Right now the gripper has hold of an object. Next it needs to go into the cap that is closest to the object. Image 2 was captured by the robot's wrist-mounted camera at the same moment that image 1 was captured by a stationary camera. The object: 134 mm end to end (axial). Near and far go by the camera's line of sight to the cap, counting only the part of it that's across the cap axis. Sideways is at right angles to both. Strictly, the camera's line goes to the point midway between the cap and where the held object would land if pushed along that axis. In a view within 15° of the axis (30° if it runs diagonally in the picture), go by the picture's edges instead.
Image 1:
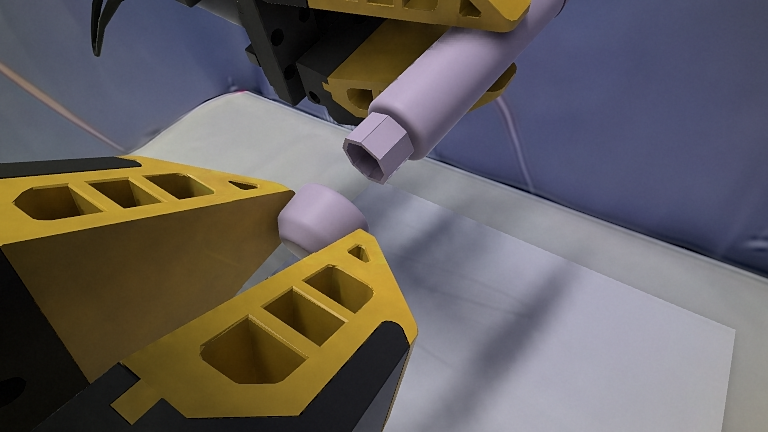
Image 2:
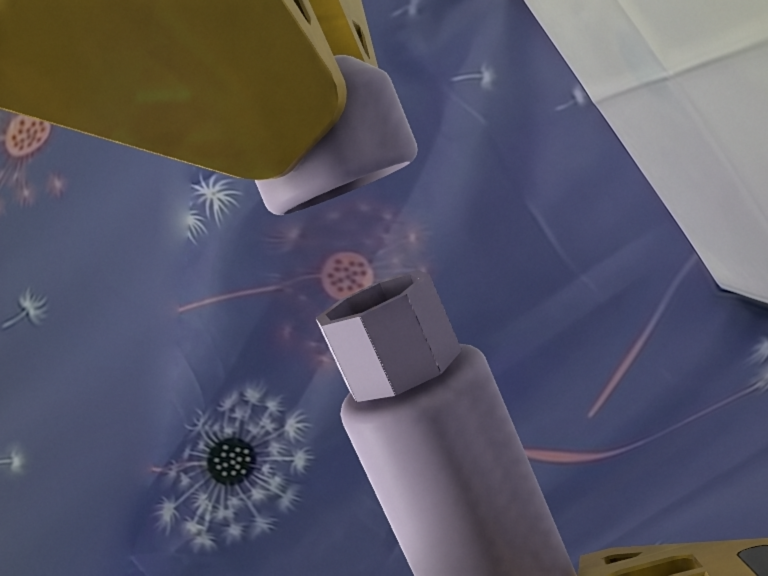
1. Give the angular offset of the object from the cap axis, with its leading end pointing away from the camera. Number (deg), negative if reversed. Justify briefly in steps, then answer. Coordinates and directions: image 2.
If it were straight, the object would be seen about 95° from end-on
It's seen about 102° from end-on
Its tail end leans 102 - 95 = 7° away from the camera, so its leading end points towards the camera
Final answer: -7

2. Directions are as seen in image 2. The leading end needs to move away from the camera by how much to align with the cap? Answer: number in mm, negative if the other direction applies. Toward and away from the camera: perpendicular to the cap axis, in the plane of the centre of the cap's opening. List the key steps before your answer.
Image 2: leading end at (371, 296), cap at (346, 187)
Image 1: leading end at (364, 162), cap at (338, 208)
Let g be the gap along the axis, d the offset away from image 2's camera, and s the offset to the right in image 2
s ≈ -2.5 mm
In image 2 it looks 14.6 mm out along the axis: 1.0 g + 0.06 d = 14.6
In image 1 it looks -1.9 mm across the axis (right is positive): 0.75 d + 0.66 s = -1.9
Solving: g = 14.6 mm, d = -0.3 mm
Final answer: 0.3

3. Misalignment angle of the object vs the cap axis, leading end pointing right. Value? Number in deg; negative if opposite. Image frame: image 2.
-1
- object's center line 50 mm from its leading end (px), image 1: (468, 57)
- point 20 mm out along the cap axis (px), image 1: (378, 155)
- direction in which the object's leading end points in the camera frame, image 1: [-0.64, 0.70, -0.32]
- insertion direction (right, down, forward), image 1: [-0.54, 0.76, -0.38]
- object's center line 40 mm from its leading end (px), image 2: (481, 544)
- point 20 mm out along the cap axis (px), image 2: (403, 325)
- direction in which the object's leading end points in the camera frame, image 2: [-0.40, -0.90, -0.20]
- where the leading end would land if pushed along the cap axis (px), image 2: (329, 194)
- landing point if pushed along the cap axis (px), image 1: (333, 201)

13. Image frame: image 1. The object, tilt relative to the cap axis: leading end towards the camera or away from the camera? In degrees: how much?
away, 4°

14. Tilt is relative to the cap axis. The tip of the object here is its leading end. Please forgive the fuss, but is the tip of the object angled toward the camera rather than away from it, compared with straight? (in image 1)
No

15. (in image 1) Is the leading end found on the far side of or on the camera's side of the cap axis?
camera's side

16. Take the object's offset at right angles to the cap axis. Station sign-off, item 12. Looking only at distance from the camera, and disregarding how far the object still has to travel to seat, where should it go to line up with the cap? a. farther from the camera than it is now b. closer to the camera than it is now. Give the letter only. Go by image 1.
a
